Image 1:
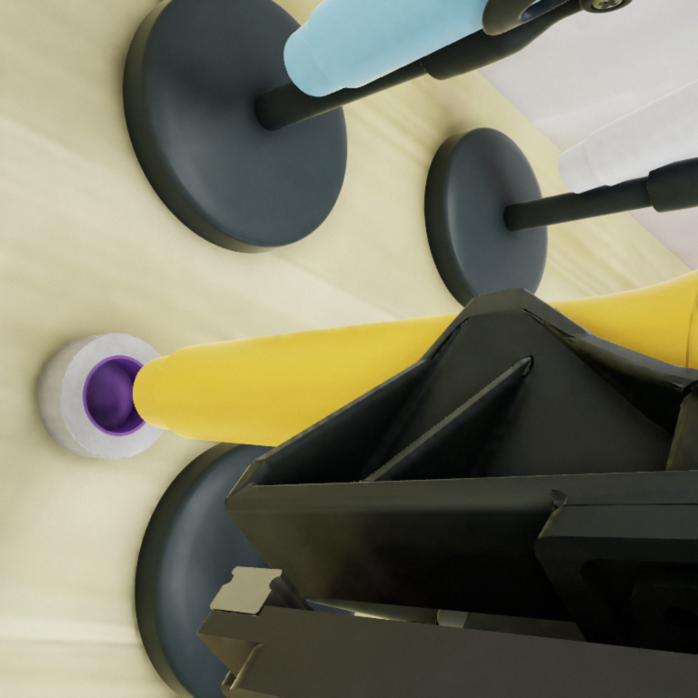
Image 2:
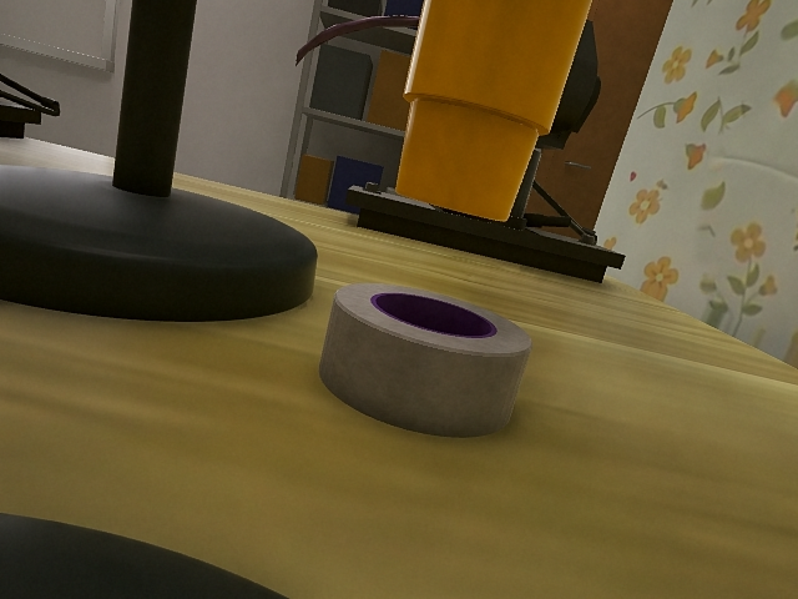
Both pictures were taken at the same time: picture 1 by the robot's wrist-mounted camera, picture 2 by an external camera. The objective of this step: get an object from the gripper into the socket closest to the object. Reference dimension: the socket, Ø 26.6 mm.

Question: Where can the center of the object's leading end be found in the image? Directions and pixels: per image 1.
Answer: (163, 392)

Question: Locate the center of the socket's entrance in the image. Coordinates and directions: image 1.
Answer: (120, 395)

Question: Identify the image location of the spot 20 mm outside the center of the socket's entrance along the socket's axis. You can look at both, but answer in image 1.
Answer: (151, 394)

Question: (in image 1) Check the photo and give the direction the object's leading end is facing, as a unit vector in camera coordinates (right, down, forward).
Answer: [-0.71, 0.05, 0.70]

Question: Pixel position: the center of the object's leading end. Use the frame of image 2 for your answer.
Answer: (450, 207)

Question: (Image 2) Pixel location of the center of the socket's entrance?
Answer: (433, 313)

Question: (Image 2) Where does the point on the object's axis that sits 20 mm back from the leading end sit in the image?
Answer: (476, 110)

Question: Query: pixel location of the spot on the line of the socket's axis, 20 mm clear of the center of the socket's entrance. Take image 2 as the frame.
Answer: (456, 226)

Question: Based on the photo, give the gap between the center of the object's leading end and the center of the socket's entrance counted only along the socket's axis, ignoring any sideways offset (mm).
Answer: 23.6 mm

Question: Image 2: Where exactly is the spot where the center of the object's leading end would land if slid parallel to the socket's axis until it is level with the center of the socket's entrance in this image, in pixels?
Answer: (423, 312)

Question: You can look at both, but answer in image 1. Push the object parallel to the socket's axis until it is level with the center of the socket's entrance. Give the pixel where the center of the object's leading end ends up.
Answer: (127, 393)

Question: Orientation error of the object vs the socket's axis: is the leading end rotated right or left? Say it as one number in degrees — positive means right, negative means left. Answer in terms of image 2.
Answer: -1

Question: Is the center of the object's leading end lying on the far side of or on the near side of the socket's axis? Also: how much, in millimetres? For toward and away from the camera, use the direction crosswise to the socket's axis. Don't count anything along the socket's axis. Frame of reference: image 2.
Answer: near side, 1.6 mm

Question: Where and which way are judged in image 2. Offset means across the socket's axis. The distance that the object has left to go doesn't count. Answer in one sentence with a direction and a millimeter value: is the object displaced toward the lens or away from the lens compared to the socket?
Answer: It is displaced 1.6 mm toward the lens.

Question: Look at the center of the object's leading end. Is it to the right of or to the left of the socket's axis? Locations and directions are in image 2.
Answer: left

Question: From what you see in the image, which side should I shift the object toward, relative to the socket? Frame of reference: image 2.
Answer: The right

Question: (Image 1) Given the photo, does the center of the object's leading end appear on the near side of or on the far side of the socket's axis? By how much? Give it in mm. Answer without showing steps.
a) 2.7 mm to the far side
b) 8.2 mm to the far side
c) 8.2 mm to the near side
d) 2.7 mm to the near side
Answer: a
